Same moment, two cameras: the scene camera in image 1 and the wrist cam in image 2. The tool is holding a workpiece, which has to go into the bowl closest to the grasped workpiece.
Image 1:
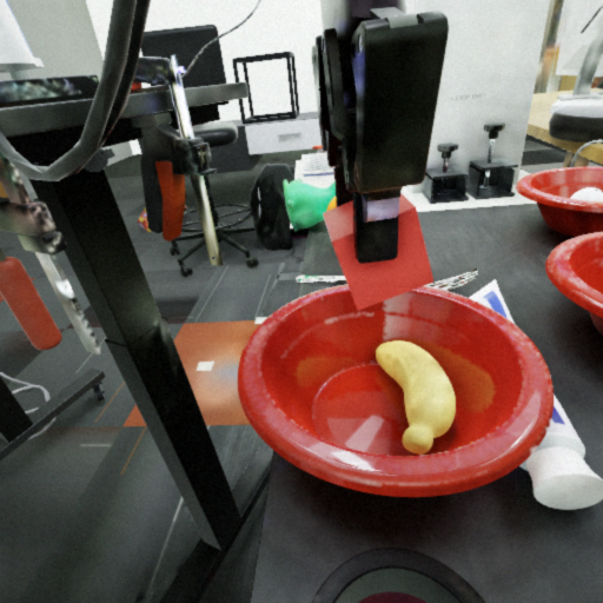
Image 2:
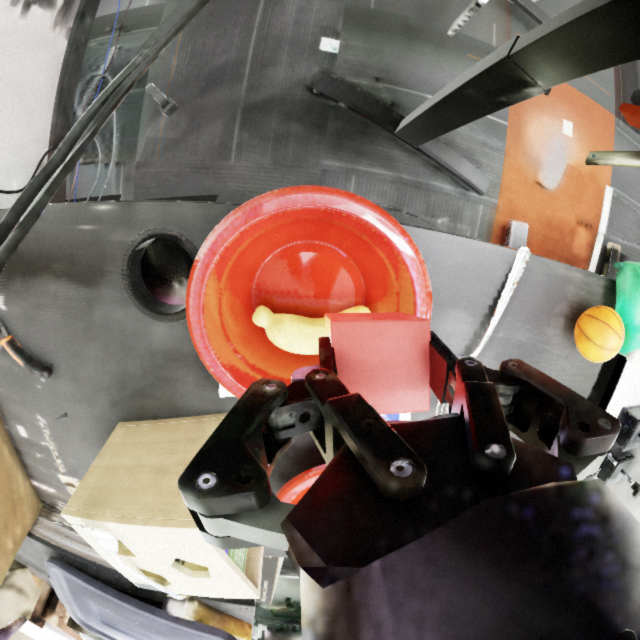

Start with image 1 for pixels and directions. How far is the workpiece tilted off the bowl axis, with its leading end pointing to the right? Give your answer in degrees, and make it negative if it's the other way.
+14
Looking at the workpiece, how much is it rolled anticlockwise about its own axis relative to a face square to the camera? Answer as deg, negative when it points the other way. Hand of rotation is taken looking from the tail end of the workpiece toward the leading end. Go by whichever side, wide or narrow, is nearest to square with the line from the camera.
+6
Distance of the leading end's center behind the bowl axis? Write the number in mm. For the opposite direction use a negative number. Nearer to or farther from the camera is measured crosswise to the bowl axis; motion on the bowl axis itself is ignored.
+35
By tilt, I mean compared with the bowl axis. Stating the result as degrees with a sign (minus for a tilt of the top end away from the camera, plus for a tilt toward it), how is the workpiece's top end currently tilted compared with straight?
+4°
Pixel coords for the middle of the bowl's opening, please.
[384, 348]
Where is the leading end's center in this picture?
[385, 277]
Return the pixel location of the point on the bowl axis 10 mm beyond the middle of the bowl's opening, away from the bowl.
[384, 335]
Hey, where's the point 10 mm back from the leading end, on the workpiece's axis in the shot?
[381, 264]
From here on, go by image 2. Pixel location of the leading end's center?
[365, 350]
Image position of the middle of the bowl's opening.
[309, 320]
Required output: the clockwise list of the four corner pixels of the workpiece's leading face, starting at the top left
[325, 313], [405, 312], [403, 384], [325, 387]
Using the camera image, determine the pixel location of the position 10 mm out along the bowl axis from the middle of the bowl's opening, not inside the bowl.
[309, 326]
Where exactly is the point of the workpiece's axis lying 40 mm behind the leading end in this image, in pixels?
[379, 366]
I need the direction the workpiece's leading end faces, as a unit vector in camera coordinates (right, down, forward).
[-0.03, -0.11, 0.99]
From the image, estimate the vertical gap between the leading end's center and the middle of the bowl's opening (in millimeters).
30 mm
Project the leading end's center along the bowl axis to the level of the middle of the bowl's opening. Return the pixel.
[358, 331]
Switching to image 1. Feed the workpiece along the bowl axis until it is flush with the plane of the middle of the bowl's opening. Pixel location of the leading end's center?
[385, 316]
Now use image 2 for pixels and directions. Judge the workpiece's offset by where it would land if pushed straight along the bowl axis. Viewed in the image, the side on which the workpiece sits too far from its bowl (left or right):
Right
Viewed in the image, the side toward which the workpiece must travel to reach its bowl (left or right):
Left
